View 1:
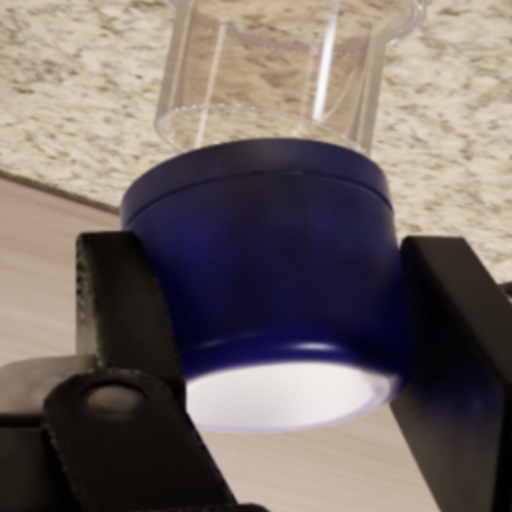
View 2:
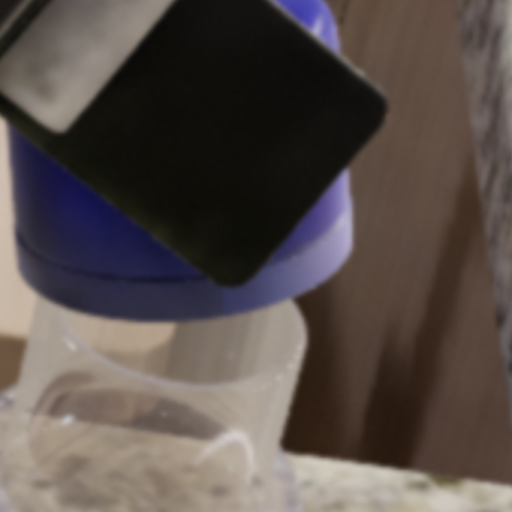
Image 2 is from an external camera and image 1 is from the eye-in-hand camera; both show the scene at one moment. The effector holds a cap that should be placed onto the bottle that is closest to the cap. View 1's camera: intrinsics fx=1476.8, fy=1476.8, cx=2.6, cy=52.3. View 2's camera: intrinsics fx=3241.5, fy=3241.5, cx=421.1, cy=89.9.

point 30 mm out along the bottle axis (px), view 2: (241, 37)
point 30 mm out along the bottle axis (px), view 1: (215, 398)
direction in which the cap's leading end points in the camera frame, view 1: [-0.02, -0.85, 0.53]
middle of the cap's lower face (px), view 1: (252, 200)
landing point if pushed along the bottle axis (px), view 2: (170, 311)
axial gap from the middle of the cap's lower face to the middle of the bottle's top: 6.9 mm
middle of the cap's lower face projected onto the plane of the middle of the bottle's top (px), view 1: (262, 143)
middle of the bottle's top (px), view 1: (260, 143)
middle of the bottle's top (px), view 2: (173, 313)
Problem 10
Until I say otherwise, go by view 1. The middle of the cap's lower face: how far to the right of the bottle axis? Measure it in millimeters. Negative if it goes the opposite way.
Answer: 0.3
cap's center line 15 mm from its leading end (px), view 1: (267, 323)
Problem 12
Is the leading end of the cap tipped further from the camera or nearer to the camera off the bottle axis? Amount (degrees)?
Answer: 10.0 deg further
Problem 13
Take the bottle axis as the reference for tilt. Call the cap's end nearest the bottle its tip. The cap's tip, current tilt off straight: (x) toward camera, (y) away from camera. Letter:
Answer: y
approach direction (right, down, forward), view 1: [0.22, -0.91, 0.34]
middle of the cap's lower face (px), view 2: (185, 250)
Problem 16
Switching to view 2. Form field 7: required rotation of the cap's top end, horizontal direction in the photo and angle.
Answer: Right, 16.4°
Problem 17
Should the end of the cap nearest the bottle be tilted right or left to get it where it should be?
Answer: left
